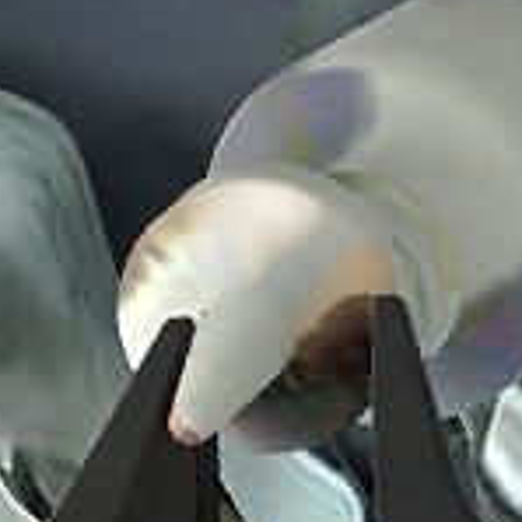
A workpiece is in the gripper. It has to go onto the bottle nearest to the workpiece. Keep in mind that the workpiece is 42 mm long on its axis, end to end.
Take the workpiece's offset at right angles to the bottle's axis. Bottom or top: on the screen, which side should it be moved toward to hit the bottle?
bottom
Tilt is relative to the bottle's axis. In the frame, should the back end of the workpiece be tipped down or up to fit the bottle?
down
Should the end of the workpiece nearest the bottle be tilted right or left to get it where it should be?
right
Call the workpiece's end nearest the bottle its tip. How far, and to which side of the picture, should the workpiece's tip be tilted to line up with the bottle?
7° to the right
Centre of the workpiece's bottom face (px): (275, 288)
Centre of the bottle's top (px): (329, 306)
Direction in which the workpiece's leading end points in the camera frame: [0.17, -0.21, 0.96]
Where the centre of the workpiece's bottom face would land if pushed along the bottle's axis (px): (289, 273)
